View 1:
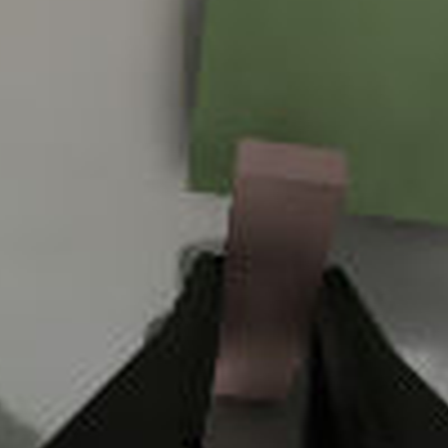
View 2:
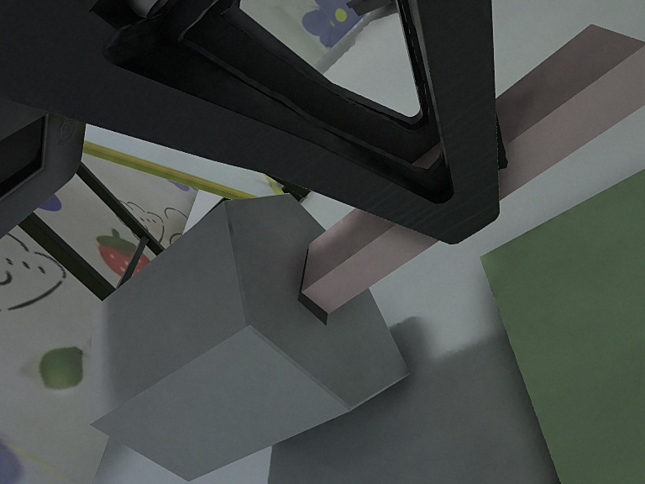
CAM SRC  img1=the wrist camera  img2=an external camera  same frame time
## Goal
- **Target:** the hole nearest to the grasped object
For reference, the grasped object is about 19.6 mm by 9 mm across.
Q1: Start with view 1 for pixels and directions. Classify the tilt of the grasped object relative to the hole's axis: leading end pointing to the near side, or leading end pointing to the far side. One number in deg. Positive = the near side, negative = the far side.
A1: -4
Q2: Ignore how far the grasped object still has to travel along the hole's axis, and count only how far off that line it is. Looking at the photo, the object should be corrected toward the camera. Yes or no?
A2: No
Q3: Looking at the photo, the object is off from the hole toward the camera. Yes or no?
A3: Yes
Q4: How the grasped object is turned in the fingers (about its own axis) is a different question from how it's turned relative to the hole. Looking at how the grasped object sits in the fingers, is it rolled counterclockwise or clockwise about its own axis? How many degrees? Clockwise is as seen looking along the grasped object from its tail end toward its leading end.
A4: 1° clockwise
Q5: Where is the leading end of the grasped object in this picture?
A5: [247, 382]
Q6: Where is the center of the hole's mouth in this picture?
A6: [245, 381]
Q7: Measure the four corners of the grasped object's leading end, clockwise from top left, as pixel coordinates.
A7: [210, 363], [286, 371], [285, 401], [207, 394]
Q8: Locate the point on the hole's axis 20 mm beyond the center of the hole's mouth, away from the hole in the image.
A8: [255, 333]
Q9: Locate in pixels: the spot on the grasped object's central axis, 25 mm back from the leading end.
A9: [259, 325]
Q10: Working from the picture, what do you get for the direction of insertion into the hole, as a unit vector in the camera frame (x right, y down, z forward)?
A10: [-0.12, 0.69, 0.72]
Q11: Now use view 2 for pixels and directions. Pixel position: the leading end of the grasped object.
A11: [318, 276]
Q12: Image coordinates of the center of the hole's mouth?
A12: [316, 284]
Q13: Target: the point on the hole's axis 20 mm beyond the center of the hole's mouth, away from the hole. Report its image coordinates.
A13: [379, 245]
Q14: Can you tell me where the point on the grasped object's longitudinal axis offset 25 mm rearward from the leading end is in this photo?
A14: [396, 220]
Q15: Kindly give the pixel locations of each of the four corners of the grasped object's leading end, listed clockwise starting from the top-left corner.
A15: [309, 243], [332, 264], [328, 314], [301, 292]
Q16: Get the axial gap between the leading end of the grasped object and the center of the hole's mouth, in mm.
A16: 2.3
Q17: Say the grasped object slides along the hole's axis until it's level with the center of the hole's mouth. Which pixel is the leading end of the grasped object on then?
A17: [311, 281]
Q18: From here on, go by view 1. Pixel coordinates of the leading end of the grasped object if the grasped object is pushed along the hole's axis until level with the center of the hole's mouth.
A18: [246, 387]
